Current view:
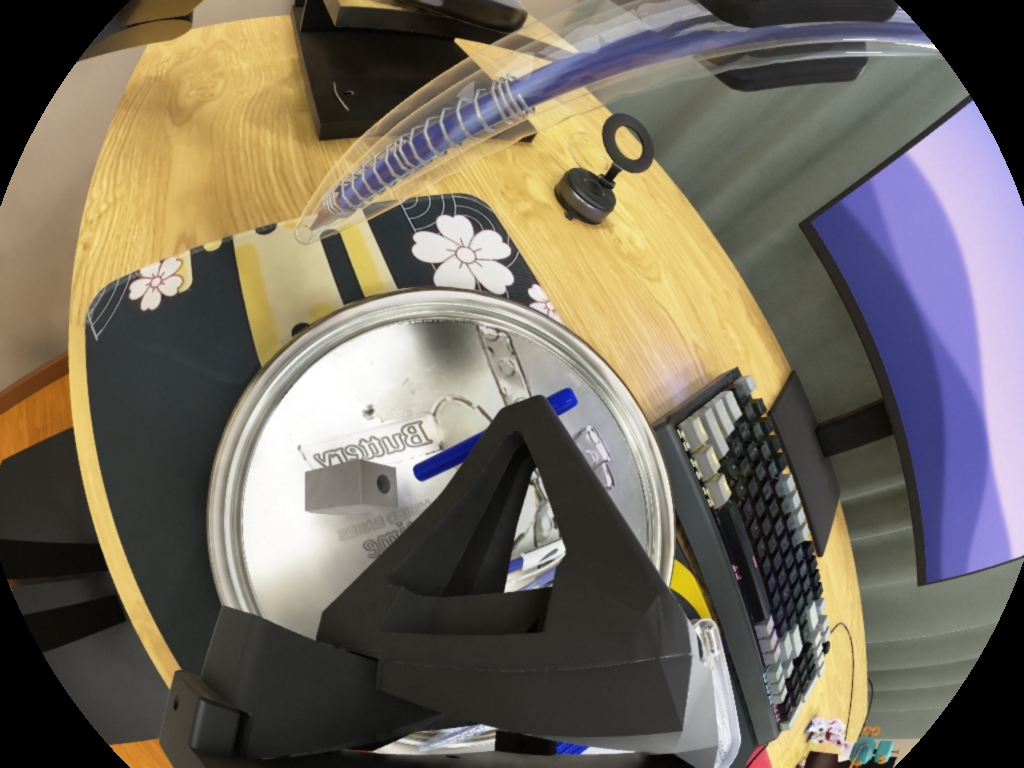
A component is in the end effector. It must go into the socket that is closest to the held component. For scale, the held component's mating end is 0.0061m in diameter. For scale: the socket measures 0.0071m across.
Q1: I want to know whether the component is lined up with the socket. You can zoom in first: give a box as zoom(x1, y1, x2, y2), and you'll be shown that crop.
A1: zoom(300, 380, 480, 560)
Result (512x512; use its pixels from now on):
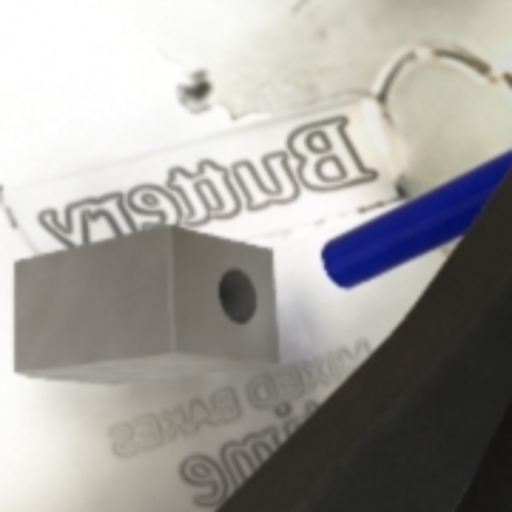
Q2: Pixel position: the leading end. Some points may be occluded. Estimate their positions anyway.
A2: (337, 266)
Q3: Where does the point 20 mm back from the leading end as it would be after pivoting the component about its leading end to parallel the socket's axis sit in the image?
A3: (486, 234)
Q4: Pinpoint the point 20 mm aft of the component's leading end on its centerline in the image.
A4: (480, 195)
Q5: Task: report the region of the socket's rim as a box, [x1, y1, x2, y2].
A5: [218, 268, 256, 324]
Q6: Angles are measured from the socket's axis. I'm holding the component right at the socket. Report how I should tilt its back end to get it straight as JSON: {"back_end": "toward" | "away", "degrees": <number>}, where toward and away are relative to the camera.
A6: {"back_end": "toward", "degrees": 5.1}
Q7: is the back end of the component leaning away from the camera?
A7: yes
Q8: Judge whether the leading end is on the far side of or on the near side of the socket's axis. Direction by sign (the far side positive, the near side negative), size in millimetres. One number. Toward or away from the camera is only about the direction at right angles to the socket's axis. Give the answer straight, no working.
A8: -3
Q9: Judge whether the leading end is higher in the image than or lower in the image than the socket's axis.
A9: Higher
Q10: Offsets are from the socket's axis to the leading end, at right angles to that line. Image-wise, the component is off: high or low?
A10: High
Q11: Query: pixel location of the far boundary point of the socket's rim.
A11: (255, 292)
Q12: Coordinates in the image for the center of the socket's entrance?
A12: (238, 296)
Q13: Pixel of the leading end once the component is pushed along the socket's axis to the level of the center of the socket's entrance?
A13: (218, 289)
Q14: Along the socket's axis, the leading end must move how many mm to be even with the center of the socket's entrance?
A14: 19 mm
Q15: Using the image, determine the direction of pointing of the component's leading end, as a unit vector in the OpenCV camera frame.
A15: [-0.86, 0.46, 0.20]
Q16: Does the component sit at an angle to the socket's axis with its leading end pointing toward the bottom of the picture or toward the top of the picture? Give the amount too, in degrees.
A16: Down, 12.1 degrees
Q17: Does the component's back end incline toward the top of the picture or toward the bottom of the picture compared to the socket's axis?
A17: Up
